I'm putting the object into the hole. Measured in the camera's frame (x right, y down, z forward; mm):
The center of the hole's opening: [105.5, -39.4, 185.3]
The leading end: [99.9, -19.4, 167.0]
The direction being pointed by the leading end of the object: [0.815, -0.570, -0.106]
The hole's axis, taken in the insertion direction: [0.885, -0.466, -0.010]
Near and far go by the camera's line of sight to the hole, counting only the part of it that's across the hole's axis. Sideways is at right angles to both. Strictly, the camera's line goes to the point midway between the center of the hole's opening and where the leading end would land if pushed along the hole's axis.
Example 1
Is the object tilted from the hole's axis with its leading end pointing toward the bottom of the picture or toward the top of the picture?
Up
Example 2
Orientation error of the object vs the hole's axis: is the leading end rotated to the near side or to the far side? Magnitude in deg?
Near side, 6 degrees
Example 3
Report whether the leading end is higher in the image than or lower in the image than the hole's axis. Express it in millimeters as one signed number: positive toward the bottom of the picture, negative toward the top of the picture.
17.2
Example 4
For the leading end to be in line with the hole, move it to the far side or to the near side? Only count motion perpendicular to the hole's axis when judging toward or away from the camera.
Far side
